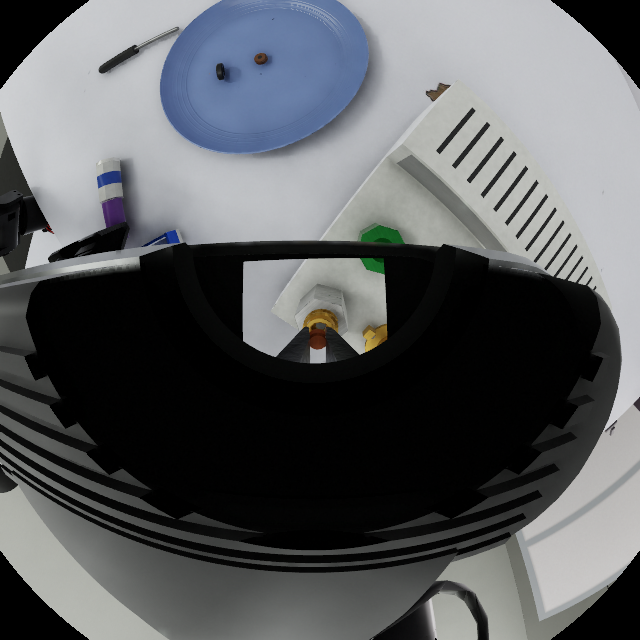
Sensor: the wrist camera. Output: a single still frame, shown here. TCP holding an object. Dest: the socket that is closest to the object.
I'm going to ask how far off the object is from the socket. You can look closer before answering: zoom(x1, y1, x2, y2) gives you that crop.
zoom(260, 270, 360, 370)
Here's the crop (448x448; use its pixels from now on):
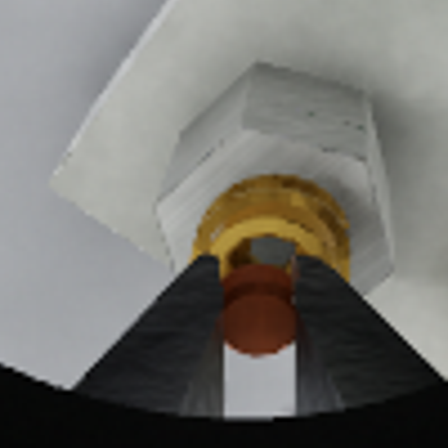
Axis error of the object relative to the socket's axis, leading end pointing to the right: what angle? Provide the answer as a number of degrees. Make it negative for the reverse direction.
-5
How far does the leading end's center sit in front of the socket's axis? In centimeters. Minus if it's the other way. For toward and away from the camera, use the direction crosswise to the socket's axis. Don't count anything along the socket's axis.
0.4
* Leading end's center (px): (257, 296)
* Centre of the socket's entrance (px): (268, 279)
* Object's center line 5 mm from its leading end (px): (258, 317)
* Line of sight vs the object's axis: 33°
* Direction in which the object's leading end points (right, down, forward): [-0.02, -0.50, 0.87]
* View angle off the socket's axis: 28°
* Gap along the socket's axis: 1.2 cm
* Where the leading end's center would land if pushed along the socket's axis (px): (264, 255)
